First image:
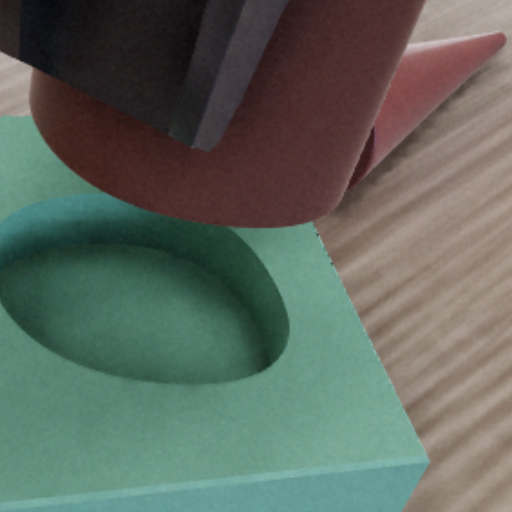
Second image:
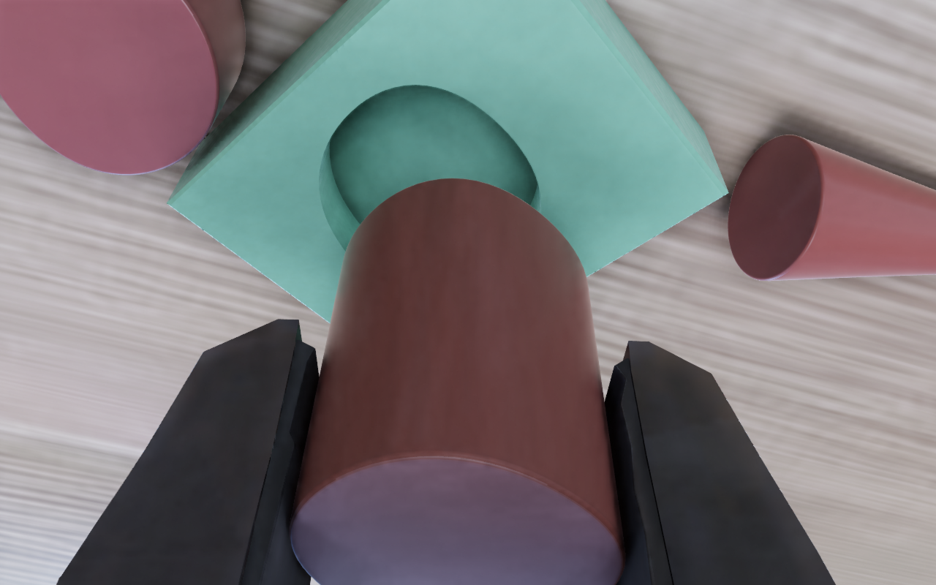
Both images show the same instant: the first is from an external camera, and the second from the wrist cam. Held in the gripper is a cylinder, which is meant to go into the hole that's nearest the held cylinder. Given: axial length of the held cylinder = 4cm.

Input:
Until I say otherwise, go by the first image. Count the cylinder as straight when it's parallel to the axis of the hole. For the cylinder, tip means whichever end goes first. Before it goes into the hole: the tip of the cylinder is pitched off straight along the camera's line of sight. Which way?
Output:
Away from the lens
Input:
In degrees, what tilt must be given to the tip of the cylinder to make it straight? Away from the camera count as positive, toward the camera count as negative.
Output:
-2°
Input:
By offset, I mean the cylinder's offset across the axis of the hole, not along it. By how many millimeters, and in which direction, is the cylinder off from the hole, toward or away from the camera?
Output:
6 mm away from the camera
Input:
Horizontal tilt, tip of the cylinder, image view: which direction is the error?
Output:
Left
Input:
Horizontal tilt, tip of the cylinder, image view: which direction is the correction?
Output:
Right
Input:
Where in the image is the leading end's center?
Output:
[182, 136]
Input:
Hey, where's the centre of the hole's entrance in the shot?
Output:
[135, 282]
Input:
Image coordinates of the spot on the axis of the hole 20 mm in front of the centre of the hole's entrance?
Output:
[158, 166]
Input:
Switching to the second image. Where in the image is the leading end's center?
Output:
[462, 291]
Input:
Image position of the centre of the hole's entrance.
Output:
[426, 205]
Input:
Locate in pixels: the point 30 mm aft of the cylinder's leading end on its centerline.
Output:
[450, 481]
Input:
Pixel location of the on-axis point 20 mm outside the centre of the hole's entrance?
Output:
[417, 288]
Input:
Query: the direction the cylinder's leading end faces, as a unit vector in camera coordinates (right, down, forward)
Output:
[0.04, -0.71, 0.70]
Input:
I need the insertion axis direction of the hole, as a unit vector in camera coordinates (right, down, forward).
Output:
[0.03, -0.67, 0.74]
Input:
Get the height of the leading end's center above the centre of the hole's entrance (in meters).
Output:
0.021 m
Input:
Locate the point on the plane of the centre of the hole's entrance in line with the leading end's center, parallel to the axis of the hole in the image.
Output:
[466, 206]
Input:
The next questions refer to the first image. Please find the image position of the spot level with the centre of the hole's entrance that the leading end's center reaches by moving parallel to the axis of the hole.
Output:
[157, 255]
